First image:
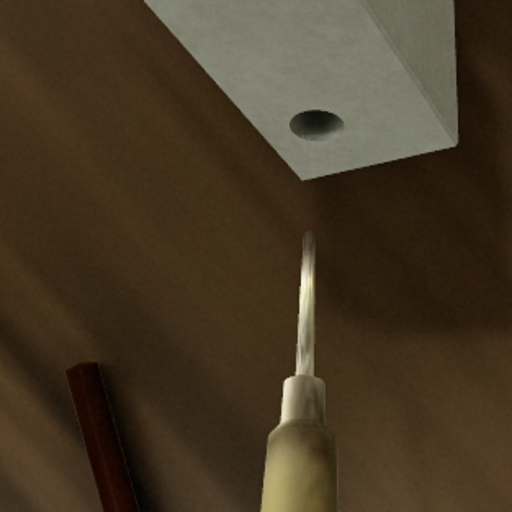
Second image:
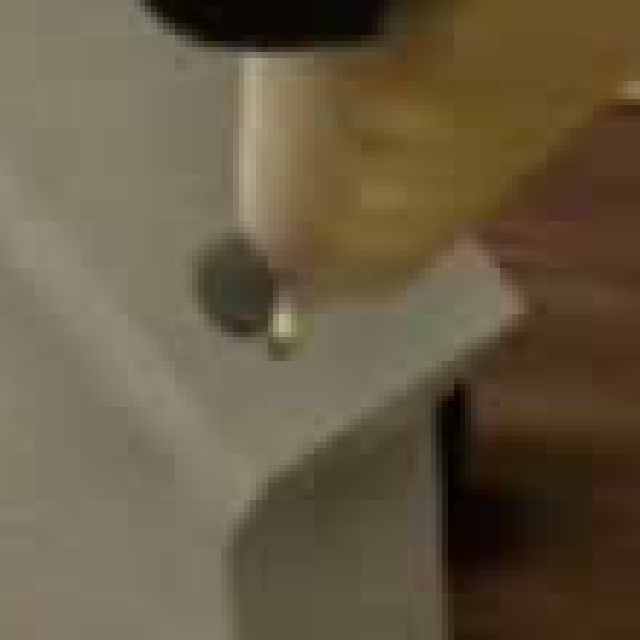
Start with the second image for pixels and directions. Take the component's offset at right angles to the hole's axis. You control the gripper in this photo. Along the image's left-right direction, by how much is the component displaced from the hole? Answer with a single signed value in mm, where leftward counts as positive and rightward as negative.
-1.0 mm
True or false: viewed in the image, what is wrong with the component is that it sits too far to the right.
True
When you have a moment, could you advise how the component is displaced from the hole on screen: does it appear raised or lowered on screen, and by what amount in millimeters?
Lowered, 5.5 mm
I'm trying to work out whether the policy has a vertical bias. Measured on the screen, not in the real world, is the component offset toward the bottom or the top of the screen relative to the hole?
Bottom
